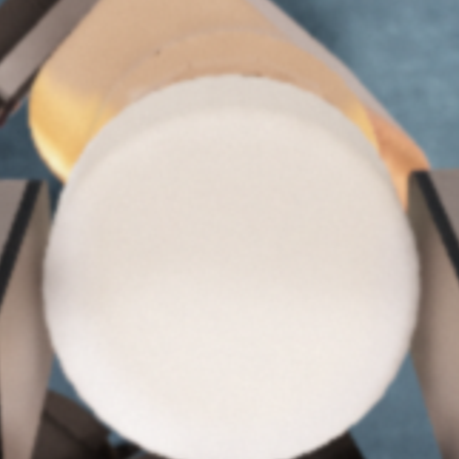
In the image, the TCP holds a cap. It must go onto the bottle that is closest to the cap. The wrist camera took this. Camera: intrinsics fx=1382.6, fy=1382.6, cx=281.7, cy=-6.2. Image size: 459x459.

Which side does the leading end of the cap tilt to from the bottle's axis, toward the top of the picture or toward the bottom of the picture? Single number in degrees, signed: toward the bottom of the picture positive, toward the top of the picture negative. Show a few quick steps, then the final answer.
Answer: Leading end at (231, 244)
10 mm back along its center line: (232, 277)
If it were straight, that would be at (232, 264)
The difference has a component of 13.5 px toward the bottom of the picture
At about 9.08 px/mm, that's 13.5 / 9.08 = 1.5 mm
Its tail end leans asin(1.5 / 10) = 9° that way, so its leading end points toward the top of the picture
Answer: -9

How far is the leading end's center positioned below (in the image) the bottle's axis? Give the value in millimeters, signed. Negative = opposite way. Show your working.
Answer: Leading end at (231, 244), bottle at (234, 195)
Gap along the axis ≈ 19.7 mm
Pushed straight on, it lands at (229, 210)
Its miss has a component of 14.8 px toward the bottom of the picture
Scale that way ≈ 7.61 px/mm
Offset = 14.8 / 7.61 = 1.9 mm
Answer: 1.9

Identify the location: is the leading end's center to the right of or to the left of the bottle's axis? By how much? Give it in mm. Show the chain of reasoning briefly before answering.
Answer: Leading end at (231, 244), bottle at (234, 195)
Gap along the axis ≈ 19.7 mm
Pushed straight on, it lands at (229, 210)
Its miss has a component of 5.0 px to the left
Scale that way ≈ 7.67 px/mm
Offset = 5.0 / 7.67 = 0.7 mm
Answer: 0.7 mm left

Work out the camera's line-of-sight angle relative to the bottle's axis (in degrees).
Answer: 11

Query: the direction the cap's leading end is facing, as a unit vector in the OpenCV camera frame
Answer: [-0.05, -0.19, 0.98]

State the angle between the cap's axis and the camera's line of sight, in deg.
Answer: 21

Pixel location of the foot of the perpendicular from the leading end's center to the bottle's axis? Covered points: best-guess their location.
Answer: (236, 227)
